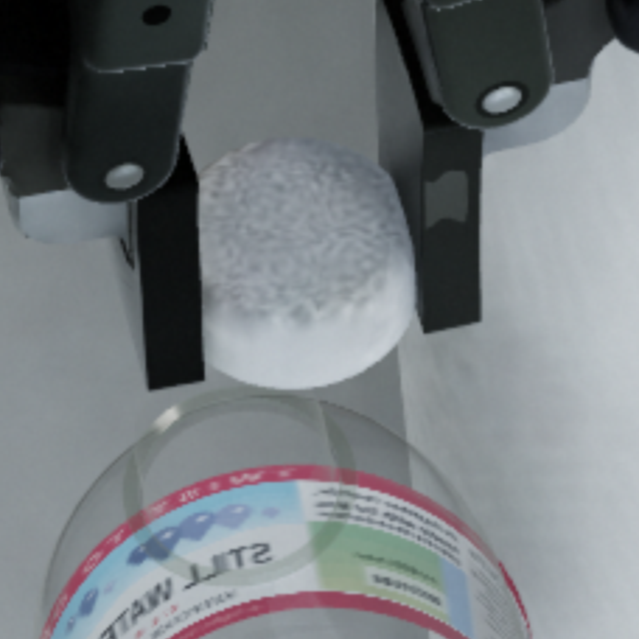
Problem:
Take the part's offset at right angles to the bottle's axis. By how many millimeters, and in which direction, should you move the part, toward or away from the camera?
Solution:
8.1 mm toward the camera

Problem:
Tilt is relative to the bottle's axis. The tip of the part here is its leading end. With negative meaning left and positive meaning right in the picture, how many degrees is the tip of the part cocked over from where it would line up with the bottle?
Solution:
-5°

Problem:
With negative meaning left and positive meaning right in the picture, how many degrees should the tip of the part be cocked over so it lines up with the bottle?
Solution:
5°

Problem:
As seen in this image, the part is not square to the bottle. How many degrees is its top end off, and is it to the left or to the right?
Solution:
5 degrees, to the right

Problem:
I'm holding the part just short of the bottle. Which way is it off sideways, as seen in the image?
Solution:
Right.

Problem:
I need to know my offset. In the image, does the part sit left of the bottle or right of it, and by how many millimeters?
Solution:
Right of it, 10.4 mm
